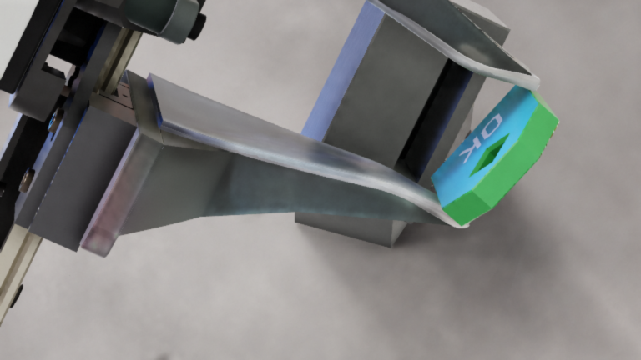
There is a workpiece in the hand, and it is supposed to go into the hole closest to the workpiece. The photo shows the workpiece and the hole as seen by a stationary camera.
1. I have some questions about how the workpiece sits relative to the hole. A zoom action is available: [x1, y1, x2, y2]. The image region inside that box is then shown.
[340, 0, 600, 260]
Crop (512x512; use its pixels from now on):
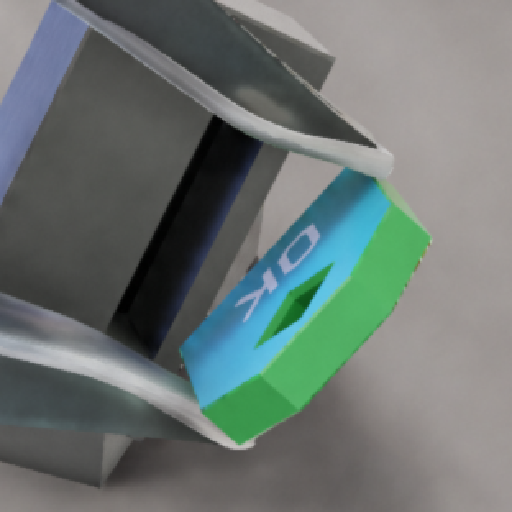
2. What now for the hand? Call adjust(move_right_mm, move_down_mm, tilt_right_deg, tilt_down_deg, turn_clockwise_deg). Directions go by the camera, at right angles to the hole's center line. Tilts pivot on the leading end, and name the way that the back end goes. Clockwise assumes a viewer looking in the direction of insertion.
adjust(-7.3, 2.2, 4, 2, -16)
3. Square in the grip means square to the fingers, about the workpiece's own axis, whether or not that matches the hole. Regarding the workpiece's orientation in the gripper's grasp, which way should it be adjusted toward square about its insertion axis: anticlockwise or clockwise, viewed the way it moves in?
Anticlockwise
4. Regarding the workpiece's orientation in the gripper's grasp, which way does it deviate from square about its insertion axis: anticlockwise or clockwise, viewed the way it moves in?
Clockwise
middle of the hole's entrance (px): [184, 235]
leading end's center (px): [286, 269]
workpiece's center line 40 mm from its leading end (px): [325, 343]
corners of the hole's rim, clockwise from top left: [216, 108], [268, 132], [153, 361], [101, 338]
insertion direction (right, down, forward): [-0.10, -0.24, 0.97]
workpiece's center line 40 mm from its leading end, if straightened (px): [354, 355]
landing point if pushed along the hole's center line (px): [245, 216]
